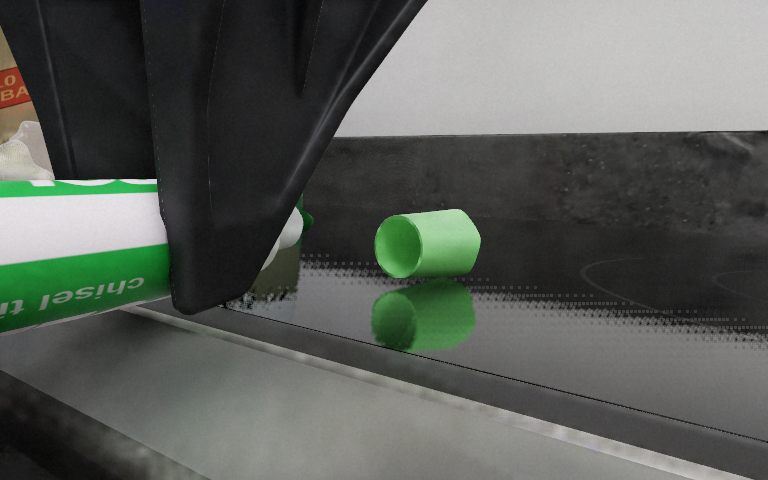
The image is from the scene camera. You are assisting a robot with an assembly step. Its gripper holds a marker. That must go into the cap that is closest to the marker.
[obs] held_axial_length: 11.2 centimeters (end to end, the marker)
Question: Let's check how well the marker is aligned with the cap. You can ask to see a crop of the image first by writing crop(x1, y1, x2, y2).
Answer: crop(240, 50, 480, 290)
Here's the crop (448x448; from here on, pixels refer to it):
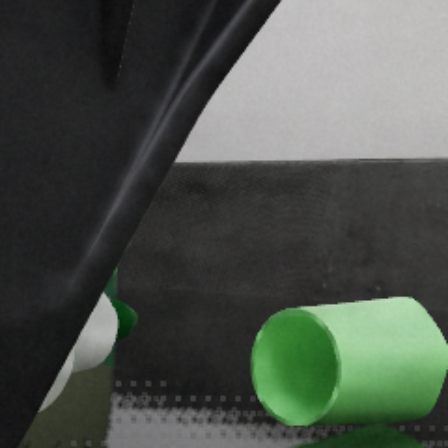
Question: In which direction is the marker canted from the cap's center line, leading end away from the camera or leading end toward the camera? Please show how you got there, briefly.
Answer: Leading end at (132, 318)
10 mm back along its center line: (73, 325)
If it were straight, that would be at (57, 319)
The difference has a component of 13.0 px toward the camera
At about 6.28 px/mm, that's 13.0 / 6.28 = 2.1 mm
Its tail end leans asin(2.1 / 10) = 12° that way, so its leading end points away from the camera
Answer: Away
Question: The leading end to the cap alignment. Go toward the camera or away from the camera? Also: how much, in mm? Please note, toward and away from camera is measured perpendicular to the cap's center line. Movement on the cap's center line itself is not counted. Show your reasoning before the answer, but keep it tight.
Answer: Leading end at (132, 318), cap at (294, 367)
Gap along the axis ≈ 30.6 mm
Pushed straight in, it lands at (310, 315)
Its miss has a component of 18.1 px toward the camera
Scale that way ≈ 5.94 px/mm
Offset = 18.1 / 5.94 = 3.0 mm
Answer: 3.0 mm away
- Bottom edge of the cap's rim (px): (296, 421)
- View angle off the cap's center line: 40°
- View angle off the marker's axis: 36°
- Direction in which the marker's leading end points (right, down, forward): [0.48, -0.10, 0.87]
